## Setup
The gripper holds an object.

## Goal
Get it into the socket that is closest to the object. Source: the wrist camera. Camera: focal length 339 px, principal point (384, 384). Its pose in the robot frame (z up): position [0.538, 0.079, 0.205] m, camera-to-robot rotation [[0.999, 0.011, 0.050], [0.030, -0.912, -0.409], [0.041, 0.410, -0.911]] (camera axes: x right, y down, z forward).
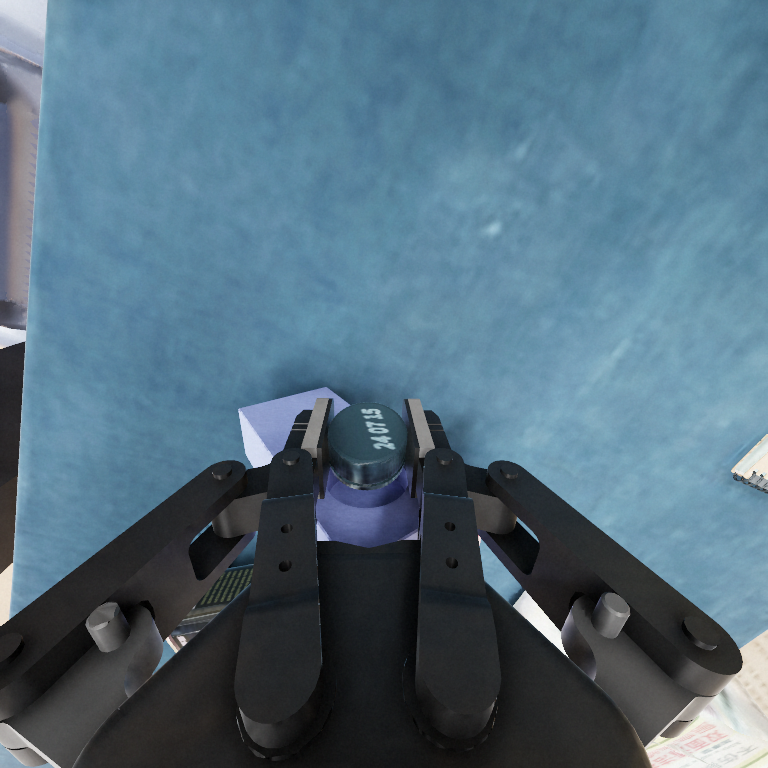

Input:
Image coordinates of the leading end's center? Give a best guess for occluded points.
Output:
(367, 455)

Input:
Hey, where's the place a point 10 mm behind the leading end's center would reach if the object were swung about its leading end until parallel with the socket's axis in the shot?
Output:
(367, 435)

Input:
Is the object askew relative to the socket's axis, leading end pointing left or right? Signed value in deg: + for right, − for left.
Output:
-1

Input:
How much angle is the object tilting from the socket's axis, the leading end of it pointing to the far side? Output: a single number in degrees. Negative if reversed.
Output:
21

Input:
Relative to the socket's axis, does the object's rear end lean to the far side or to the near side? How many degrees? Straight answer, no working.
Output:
21 degrees to the near side

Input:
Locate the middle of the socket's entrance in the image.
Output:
(367, 478)

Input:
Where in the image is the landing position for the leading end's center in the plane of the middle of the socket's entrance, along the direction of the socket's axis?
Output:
(367, 475)

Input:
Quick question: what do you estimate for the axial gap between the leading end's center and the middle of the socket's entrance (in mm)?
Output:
10.1

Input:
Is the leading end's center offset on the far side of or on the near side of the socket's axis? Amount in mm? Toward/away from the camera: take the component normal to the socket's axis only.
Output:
1.6 mm to the far side

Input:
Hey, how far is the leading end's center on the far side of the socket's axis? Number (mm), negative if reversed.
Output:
1.6

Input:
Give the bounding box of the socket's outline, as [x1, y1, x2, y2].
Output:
[326, 454, 408, 507]

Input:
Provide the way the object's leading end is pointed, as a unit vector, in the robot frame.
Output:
[-0.02, -0.93, -0.36]

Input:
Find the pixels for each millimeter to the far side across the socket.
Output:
1.6

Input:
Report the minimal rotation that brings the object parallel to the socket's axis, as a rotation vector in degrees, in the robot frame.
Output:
[-21, 0, 1]

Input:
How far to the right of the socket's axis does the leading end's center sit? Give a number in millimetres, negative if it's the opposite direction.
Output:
-0.2
